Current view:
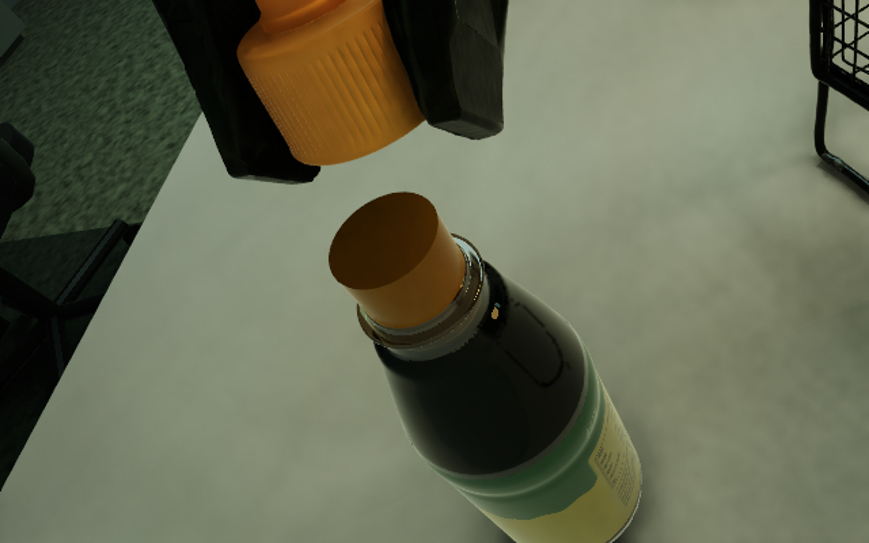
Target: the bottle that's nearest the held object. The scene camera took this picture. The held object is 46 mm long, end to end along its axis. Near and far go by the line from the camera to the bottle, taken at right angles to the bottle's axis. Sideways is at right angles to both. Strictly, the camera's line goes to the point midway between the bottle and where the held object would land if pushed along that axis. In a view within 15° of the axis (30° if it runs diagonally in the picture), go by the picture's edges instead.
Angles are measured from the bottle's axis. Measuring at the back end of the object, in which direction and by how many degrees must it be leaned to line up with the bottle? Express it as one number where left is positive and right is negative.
+4°

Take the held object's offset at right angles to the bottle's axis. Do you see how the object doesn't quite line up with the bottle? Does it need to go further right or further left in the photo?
It needs to go further left.

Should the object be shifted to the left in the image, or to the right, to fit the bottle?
It should be shifted to the left.

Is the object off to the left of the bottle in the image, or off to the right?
It's off to the right.

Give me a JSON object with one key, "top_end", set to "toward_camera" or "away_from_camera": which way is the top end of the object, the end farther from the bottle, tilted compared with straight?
{"top_end": "away_from_camera"}

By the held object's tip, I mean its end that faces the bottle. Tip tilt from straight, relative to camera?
9° toward the camera.

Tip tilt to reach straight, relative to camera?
9° away from the camera.
